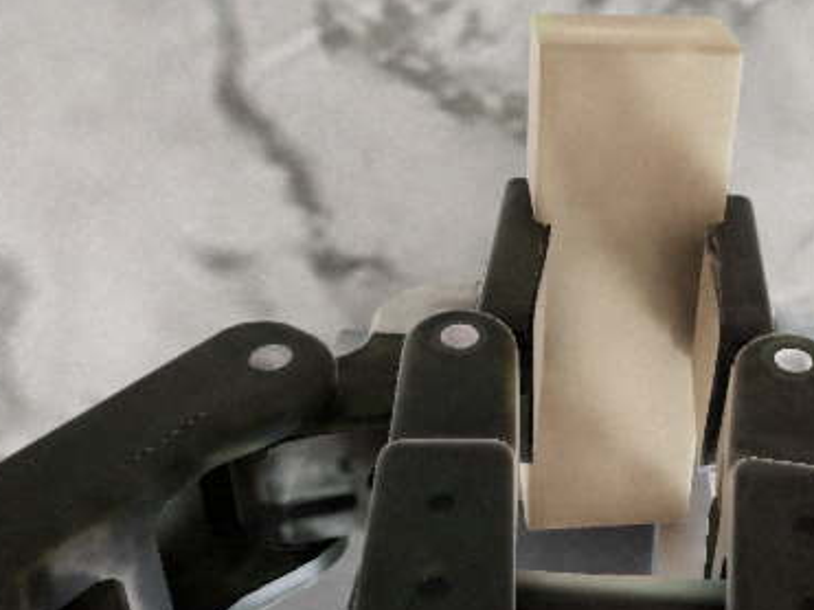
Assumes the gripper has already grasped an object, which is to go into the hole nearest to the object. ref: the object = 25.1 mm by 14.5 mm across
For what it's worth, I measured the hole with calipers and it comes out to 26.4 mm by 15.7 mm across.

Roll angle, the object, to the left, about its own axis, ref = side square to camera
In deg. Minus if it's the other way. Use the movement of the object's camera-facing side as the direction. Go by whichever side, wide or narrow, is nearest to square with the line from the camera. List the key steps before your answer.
Across its leading end, its midline runs from [522, 502] to [678, 494]
Square to the camera, that would run from [523, 492] to [679, 503]
So it's rolled about 11° to the right
=> -11

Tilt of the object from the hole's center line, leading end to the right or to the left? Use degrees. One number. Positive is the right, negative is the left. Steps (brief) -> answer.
Leading end at [601, 498]
50 mm back along its center line: [622, 213]
If it were straight, that would be at [619, 218]
The difference has a component of 2.9 px to the right
At about 7.35 px/mm, that's 2.9 / 7.35 = 0.4 mm
Its tail end leans asin(0.4 / 50) = 0° that way
=> 0

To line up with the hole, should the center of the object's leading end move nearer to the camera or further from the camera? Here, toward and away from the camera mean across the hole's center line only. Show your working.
Leading end at [601, 498], hole at [574, 536]
Gap along the axis ≈ 0.4 mm
Pushed straight in, it lands at [601, 500]
Its miss has a component of 37.4 px further from the camera
Scale that way ≈ 4.37 px/mm
Offset = 37.4 / 4.37 = 8.6 mm
=> nearer

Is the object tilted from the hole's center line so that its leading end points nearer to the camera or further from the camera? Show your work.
If it were straight, the object would be seen about 49° from end-on
It's seen about 51° from end-on
Its tail end leans 51 - 49 = 2° further from the camera, so its leading end points nearer to the camera
=> nearer

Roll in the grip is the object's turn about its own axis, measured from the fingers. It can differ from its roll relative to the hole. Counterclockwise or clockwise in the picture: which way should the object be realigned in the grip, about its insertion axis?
clockwise

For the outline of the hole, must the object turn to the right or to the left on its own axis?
left

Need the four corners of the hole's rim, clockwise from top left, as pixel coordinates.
[491, 499], [657, 504], [662, 575], [483, 571]

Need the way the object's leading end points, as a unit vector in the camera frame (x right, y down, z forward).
[-0.07, 0.86, 0.51]

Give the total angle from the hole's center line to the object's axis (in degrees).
2
